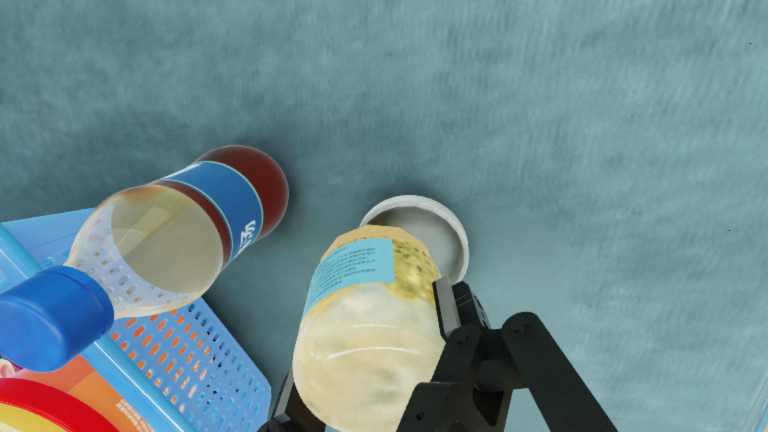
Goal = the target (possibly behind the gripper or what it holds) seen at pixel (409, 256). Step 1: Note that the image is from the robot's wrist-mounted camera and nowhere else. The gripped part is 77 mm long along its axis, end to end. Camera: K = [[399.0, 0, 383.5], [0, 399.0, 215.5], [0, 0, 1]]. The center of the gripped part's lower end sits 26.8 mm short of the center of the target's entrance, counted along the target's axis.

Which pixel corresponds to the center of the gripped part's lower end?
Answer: [377, 276]

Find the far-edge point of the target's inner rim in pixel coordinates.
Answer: [396, 299]

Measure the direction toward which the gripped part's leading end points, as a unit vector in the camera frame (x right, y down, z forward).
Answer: [-0.02, -0.44, 0.90]

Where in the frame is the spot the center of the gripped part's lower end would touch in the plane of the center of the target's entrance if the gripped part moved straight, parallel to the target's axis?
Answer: [384, 253]

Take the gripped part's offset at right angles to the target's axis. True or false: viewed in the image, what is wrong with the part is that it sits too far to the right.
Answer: False

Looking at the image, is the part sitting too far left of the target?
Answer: Yes

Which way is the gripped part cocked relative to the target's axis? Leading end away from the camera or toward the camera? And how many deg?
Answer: toward, 1.3 deg
